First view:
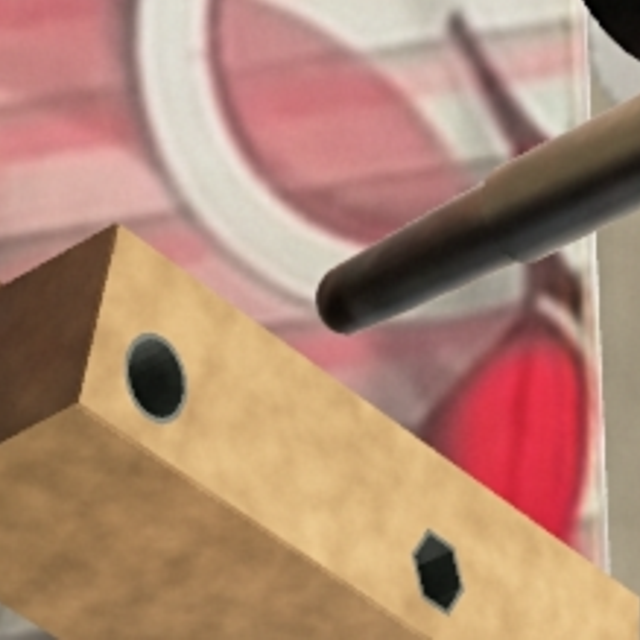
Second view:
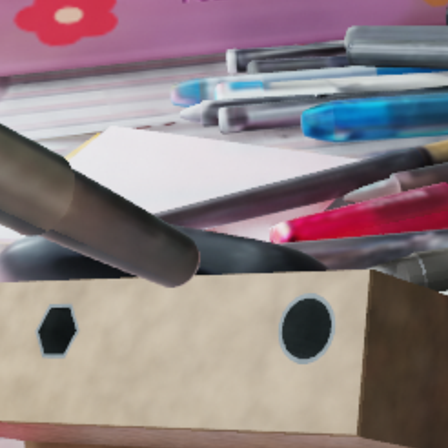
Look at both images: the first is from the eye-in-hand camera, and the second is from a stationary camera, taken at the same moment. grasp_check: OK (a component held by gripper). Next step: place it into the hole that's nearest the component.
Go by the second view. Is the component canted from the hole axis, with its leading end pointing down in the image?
yes
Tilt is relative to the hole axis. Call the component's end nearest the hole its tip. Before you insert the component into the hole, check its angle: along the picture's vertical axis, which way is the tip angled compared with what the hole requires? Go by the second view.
Down
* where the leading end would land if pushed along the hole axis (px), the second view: [312, 303]
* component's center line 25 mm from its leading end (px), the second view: [45, 196]
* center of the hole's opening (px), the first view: [156, 377]
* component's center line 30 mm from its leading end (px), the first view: [546, 198]
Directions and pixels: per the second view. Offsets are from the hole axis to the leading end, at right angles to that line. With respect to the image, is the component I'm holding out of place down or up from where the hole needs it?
up
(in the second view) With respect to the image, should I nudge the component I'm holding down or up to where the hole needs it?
down
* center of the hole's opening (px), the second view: [306, 328]
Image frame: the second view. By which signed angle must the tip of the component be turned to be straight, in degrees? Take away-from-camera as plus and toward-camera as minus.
-3°
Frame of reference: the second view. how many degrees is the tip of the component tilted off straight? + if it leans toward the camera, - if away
-3°
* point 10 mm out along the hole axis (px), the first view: [225, 341]
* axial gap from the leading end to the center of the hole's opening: 26.1 mm
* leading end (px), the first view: [334, 305]
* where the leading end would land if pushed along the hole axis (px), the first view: [146, 403]
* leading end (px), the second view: [181, 264]
